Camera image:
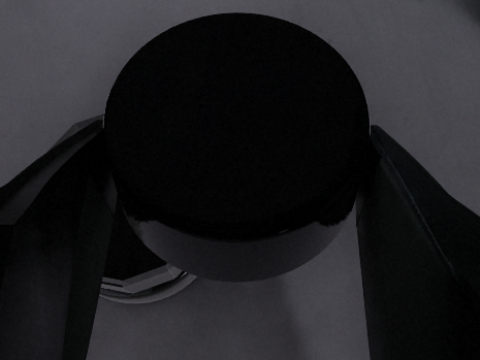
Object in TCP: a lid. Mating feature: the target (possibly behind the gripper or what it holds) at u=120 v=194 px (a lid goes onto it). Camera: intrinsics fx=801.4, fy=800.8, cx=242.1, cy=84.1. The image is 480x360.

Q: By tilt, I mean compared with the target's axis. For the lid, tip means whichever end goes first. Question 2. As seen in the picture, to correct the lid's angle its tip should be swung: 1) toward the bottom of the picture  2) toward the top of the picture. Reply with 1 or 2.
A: 2
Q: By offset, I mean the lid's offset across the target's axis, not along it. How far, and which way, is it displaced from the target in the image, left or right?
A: 26 mm right
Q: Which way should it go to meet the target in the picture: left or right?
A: Left
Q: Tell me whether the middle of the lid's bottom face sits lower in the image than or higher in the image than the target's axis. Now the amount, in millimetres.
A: 0 mm
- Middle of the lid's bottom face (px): [237, 165]
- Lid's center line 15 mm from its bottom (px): [236, 123]
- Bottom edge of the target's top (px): [115, 286]
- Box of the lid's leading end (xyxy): [116, 67, 358, 281]
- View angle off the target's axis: 15°
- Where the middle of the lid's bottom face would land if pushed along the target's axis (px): [239, 194]
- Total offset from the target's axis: 26 mm
